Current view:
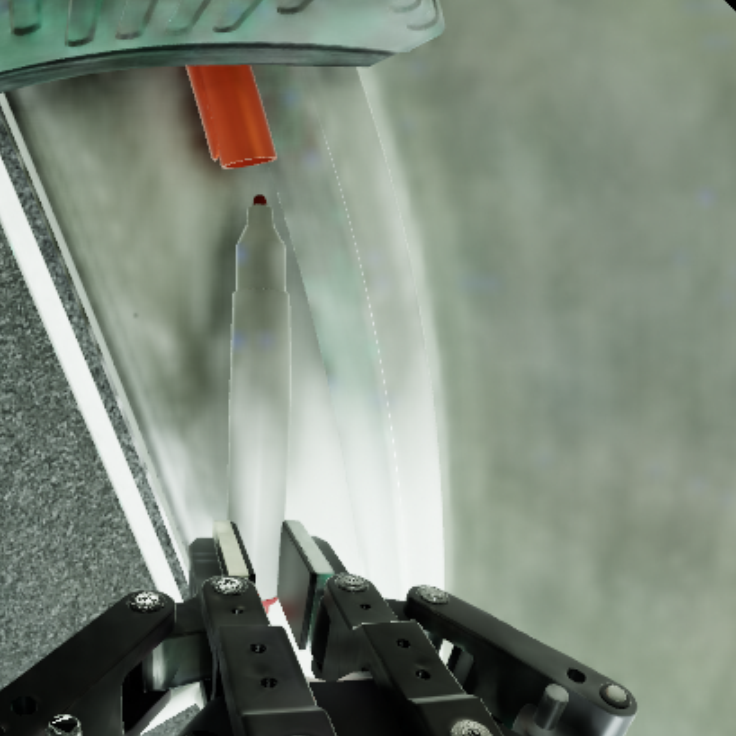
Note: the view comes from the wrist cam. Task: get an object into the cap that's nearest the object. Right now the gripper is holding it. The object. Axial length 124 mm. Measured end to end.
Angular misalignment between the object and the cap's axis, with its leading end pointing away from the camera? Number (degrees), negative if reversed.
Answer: 16
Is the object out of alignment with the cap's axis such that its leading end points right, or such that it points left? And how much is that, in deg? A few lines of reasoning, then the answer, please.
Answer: Leading end at [259, 195]
50 mm back along its center line: [260, 362]
If it were straight, that would be at [292, 357]
The difference has a component of 30.8 px left
At about 3.41 px/mm, that's 30.8 / 3.41 = 9.0 mm
Its back end leans asin(9.0 / 50) = 10° that way, so its leading end points right
=> right, 10°
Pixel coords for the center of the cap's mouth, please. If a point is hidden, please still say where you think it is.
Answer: [249, 162]
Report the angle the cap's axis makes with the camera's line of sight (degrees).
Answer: 82°
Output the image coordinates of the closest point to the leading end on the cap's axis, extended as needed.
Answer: [257, 195]
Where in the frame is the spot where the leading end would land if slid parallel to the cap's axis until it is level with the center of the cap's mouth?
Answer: [251, 162]
